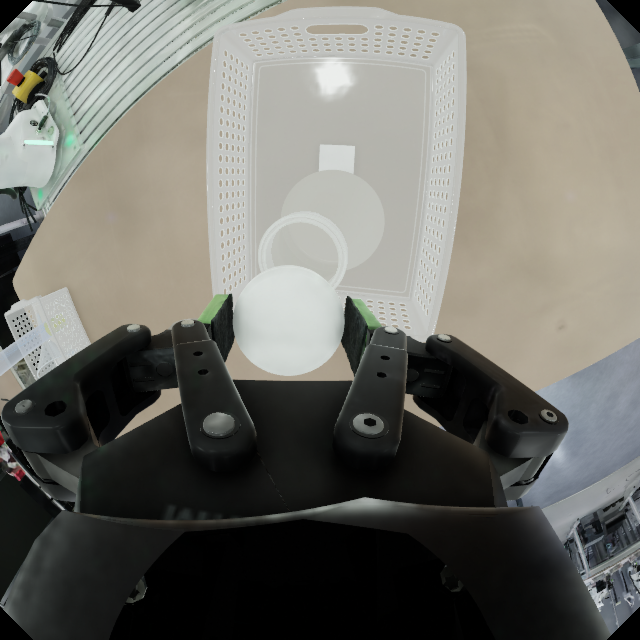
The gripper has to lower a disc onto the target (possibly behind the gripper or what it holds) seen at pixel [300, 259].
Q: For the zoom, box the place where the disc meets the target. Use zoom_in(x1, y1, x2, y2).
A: zoom_in(160, 140, 440, 420)
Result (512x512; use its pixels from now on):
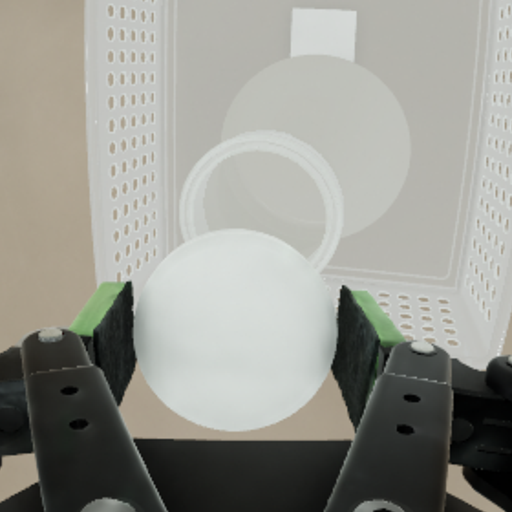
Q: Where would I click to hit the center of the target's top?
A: (257, 219)
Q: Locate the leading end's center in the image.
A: (234, 325)
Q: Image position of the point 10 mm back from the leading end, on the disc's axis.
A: (235, 335)
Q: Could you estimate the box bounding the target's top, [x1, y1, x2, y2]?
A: [178, 135, 342, 296]
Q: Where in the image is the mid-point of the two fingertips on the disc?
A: (235, 319)
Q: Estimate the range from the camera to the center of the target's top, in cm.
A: 14.7 cm
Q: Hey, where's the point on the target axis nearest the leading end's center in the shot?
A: (249, 228)
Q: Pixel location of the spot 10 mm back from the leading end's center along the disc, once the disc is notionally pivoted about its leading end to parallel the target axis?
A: (226, 342)
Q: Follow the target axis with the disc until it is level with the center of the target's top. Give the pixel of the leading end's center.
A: (242, 310)
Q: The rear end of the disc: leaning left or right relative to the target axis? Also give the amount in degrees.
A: Right, 14°
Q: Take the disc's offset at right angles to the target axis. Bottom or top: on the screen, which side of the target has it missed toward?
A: bottom
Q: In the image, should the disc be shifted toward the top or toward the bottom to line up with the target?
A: Toward the top
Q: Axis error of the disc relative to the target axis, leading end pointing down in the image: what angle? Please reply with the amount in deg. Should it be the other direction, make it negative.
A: 11
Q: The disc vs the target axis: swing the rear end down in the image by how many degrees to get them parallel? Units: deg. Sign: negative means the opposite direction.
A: 11
